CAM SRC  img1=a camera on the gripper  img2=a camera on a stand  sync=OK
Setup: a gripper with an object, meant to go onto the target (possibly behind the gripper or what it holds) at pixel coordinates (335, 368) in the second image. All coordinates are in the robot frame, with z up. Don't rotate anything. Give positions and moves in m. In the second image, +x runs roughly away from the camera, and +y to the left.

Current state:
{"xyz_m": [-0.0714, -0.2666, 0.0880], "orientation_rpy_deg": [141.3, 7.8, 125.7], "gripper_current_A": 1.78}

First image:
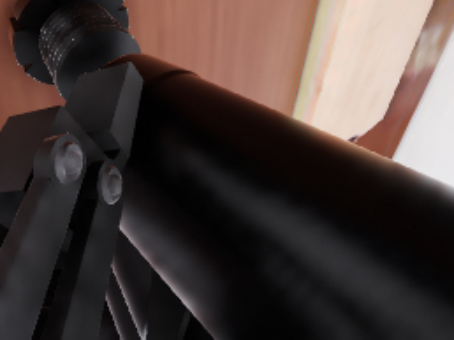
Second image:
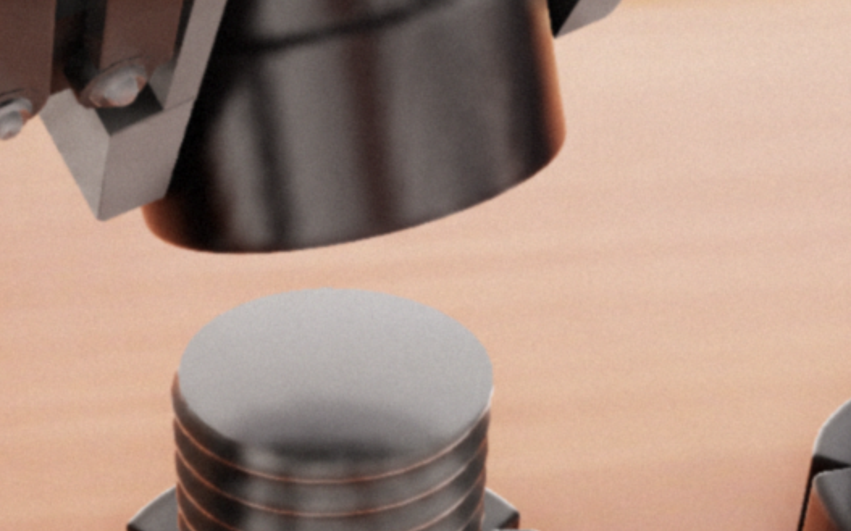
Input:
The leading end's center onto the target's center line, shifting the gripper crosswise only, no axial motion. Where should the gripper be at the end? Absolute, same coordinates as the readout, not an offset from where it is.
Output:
[-0.0693, -0.2646, 0.0880]

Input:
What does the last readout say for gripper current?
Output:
1.78 A
